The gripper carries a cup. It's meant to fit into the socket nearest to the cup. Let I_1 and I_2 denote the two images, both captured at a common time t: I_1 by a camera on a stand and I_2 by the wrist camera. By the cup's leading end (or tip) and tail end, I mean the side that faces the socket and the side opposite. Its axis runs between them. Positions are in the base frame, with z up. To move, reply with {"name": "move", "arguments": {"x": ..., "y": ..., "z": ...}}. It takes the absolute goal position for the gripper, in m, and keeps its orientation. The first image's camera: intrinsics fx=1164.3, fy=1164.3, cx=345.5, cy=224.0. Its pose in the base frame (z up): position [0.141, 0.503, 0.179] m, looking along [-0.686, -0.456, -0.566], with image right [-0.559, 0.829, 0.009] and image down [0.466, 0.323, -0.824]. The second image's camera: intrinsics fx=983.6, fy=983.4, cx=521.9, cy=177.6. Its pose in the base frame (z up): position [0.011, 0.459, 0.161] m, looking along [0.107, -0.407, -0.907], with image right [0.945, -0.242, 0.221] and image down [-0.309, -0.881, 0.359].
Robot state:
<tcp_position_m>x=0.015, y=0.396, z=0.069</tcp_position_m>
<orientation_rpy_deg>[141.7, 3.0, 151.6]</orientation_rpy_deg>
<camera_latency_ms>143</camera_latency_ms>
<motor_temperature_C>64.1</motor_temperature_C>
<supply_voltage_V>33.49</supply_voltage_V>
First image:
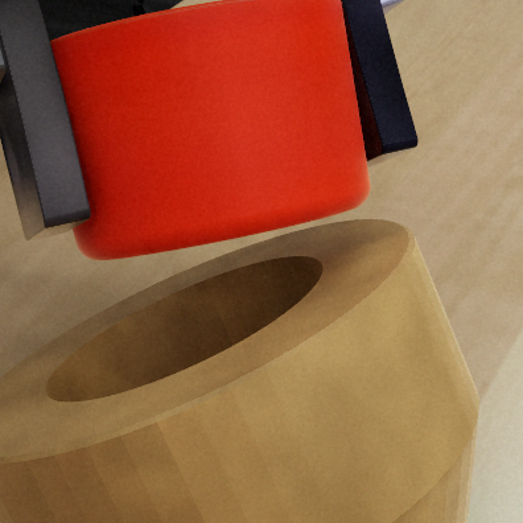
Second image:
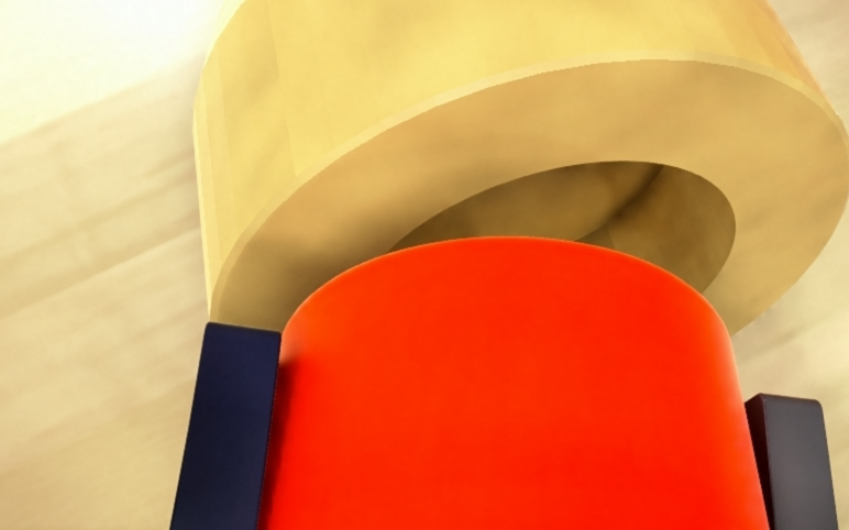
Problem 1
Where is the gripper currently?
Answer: x=0.015, y=0.396, z=0.069
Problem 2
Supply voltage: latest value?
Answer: 33.49 V
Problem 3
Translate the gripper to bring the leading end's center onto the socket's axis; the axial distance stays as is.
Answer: {"name": "move", "arguments": {"x": 0.023, "y": 0.386, "z": 0.063}}
